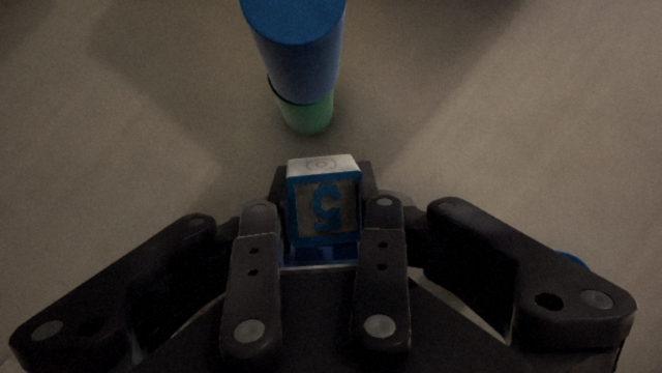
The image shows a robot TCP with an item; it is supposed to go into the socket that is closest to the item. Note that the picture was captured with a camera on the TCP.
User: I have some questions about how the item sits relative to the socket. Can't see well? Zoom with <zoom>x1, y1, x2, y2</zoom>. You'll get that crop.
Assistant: <zoom>240, 110, 420, 290</zoom>
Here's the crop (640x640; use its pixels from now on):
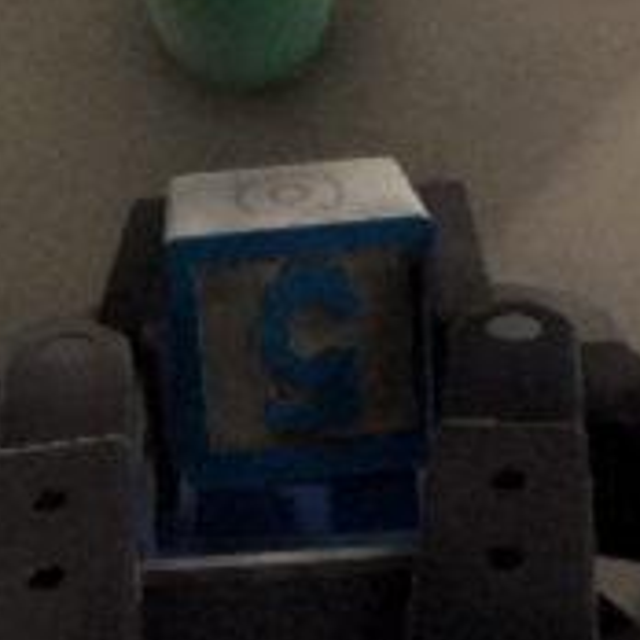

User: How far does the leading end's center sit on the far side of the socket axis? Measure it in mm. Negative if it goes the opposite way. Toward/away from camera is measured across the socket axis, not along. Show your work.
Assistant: Leading end at [307, 427], socket at [305, 451]
Gap along the axis ≈ 5.6 mm
Pushed straight in, it lands at [308, 464]
Its miss has a component of 12.5 px towards the camera
Scale that way ≈ 4.88 px/mm
Offset = 12.5 / 4.88 = 2.6 mm
Answer: -2.6

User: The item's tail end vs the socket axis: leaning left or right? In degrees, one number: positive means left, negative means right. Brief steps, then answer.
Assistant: Leading end at [307, 427]
20 mm back along its center line: [294, 272]
If it were straight, that would be at [303, 287]
The difference has a component of 8.7 px left
At about 8.54 px/mm, that's 8.7 / 8.54 = 1.0 mm
Its tail end leans asin(1.0 / 20) = 3° that way, so its leading end points right
Answer: 3

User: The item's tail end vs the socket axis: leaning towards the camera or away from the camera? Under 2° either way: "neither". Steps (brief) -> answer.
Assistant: If it were straight, the item would be seen about 54° from end-on
It's seen about 67° from end-on
Its tail end leans 67 - 54 = 13° away from the camera, so its leading end points towards the camera
Answer: Away

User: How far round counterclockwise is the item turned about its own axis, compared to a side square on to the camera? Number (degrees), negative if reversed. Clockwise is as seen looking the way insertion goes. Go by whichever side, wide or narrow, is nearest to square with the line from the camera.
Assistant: 2

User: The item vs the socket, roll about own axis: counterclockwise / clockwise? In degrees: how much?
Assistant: Counterclockwise, 4°
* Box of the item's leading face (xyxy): [187, 372, 445, 493]
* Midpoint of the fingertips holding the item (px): [304, 261]
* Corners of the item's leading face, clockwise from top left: [189, 394], [407, 372], [445, 466], [187, 493]
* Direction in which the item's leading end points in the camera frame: [0.07, 0.95, 0.30]
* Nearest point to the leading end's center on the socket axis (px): [304, 415]
